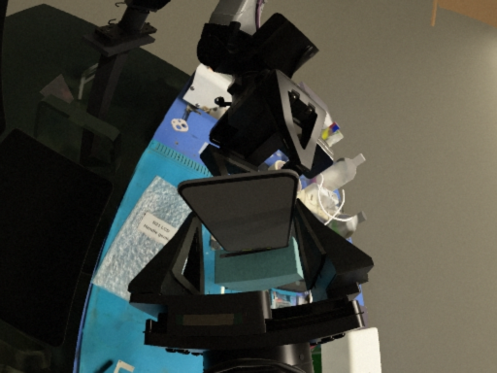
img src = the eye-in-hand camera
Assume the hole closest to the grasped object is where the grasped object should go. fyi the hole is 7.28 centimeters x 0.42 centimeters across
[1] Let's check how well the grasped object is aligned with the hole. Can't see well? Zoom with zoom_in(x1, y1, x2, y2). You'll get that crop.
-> zoom_in(130, 100, 390, 360)
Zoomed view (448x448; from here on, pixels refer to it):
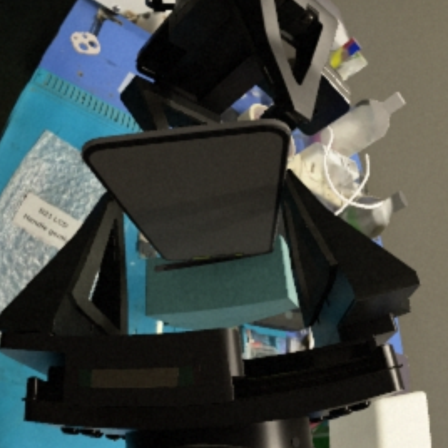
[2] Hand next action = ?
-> Swing the grasped object's back end 15° left and 3° up in the image, pivoting on its leading end. Move the grasped object 8.1 mm left. Then push it straight in.
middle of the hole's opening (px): (210, 260)
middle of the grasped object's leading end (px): (218, 255)
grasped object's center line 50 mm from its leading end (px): (210, 231)
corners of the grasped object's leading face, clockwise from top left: (171, 257), (265, 248), (265, 253), (171, 261)
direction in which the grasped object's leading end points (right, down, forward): [0.12, 0.52, 0.84]
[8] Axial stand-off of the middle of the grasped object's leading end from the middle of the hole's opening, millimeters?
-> Unclear from this far: about 0 to 13 mm. A closer look would settle it.
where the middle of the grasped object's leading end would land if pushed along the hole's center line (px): (222, 259)
